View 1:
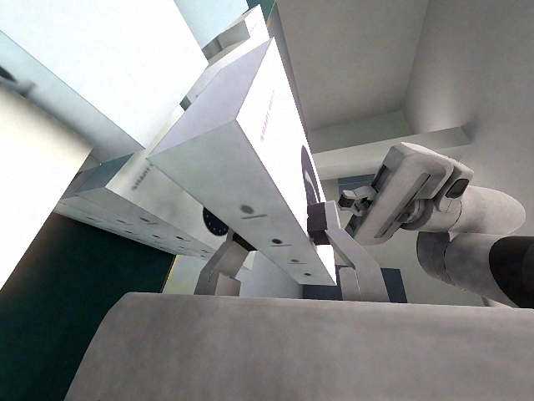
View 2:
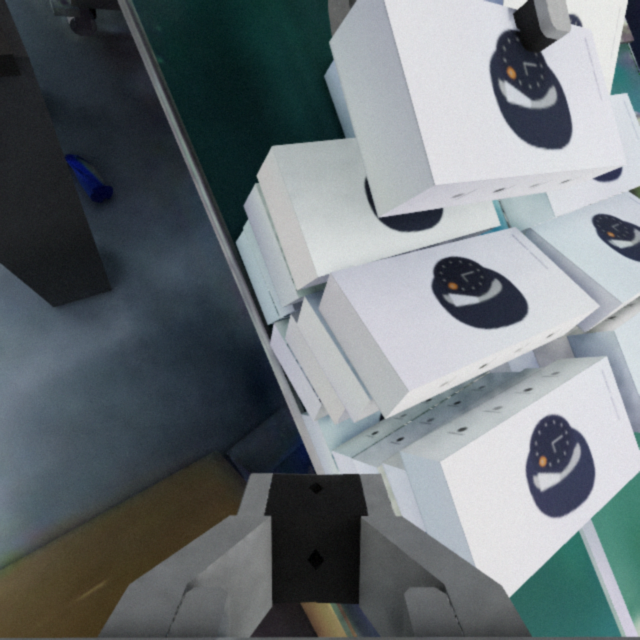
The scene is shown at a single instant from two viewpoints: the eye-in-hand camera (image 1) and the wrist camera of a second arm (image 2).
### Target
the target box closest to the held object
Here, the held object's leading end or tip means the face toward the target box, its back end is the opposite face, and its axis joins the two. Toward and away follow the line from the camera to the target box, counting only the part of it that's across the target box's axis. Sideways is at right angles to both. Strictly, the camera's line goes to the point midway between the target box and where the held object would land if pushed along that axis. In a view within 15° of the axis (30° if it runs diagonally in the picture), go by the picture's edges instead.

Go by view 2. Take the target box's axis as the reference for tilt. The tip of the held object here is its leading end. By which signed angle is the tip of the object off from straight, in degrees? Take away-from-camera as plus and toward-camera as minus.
-2°
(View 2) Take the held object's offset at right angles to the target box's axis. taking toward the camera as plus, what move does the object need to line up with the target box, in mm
+11 mm
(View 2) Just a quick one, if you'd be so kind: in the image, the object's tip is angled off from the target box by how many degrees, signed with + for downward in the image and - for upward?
-4°
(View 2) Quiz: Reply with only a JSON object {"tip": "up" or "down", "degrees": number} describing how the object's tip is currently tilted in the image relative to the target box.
{"tip": "up", "degrees": 4}
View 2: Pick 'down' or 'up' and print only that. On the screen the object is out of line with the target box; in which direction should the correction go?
down
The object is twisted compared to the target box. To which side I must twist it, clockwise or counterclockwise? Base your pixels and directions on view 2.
Counterclockwise
